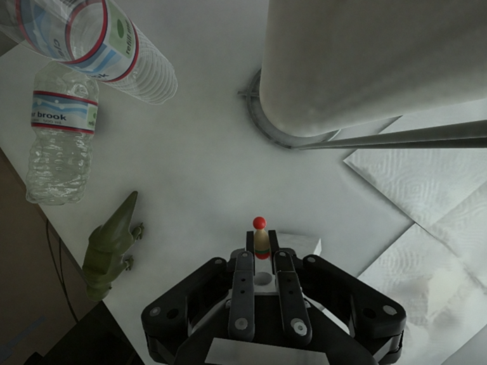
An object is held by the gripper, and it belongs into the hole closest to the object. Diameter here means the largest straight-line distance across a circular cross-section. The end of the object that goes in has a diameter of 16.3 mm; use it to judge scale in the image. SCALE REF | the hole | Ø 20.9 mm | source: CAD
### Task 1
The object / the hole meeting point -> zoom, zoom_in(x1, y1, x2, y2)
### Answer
zoom_in(220, 200, 320, 300)
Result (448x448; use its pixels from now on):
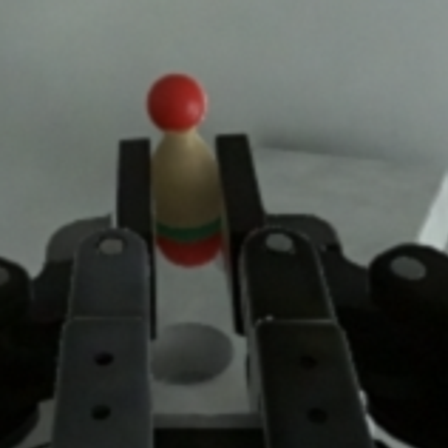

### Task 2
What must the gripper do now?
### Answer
Swing the object's tail end 7.9° away from the viewer, pivoting on its leading end. Move the object 4 mm to the left. Then push it straight in.

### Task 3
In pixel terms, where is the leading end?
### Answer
(191, 250)

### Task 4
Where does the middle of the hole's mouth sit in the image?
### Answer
(184, 352)

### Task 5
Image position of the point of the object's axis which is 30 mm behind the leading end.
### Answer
(178, 120)

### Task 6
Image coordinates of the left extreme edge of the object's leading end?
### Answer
(159, 253)

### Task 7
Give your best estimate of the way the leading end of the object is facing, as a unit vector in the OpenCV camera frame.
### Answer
[0.11, 0.95, 0.28]

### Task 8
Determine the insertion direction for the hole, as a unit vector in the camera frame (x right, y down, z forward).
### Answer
[0.12, 0.98, 0.14]

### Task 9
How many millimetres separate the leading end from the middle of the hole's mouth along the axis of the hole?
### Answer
23 mm

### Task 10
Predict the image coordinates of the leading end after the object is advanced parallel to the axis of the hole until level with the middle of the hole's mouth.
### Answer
(202, 352)

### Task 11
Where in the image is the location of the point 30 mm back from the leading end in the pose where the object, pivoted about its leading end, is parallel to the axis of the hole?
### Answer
(175, 112)
